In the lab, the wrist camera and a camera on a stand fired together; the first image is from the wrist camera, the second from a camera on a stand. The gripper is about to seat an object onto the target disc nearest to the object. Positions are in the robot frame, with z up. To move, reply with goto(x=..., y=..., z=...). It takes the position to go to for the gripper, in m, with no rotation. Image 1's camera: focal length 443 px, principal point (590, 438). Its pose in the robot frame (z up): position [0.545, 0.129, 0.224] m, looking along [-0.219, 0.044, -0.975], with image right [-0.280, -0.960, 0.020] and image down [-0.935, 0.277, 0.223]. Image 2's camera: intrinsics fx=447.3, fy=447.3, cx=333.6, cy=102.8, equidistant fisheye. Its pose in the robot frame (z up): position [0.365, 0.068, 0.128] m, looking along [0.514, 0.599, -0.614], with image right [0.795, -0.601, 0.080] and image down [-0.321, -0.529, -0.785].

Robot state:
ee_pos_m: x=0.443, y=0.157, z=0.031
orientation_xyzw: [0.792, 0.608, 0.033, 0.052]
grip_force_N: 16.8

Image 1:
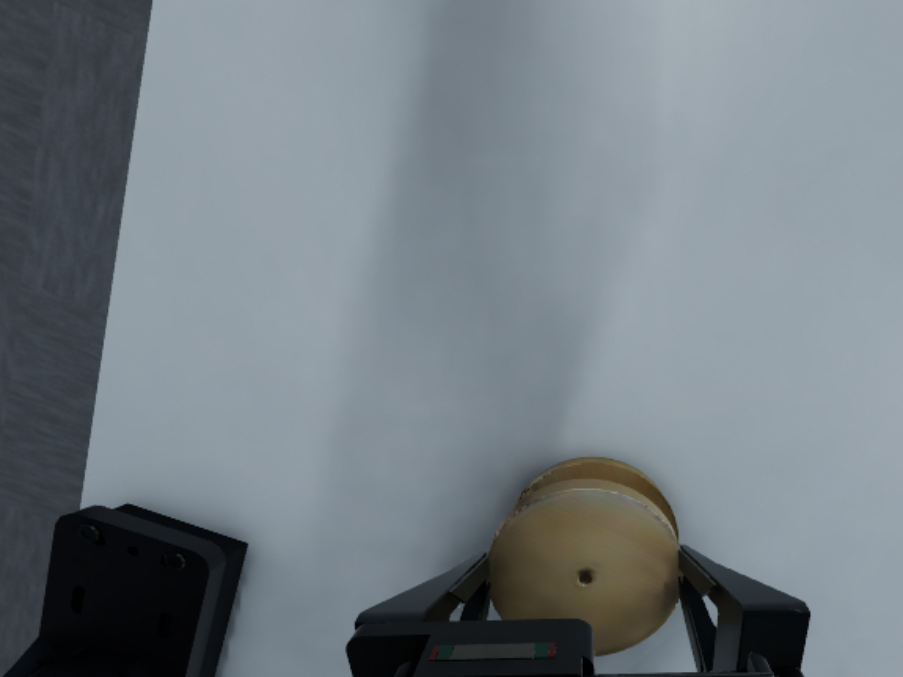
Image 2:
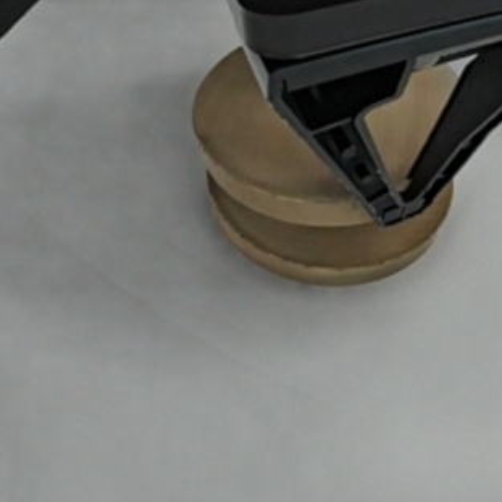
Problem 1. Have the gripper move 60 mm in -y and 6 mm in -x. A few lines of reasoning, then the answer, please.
Now at x=0.443, y=0.157, z=0.031
Move by x=-0.006, y=-0.060, z=0.000
x: 0.443 - 0.006 = 0.437
y: 0.157 - 0.060 = 0.097
z: 0.031 + 0.000 = 0.031
Final answer: goto(x=0.437, y=0.097, z=0.031)
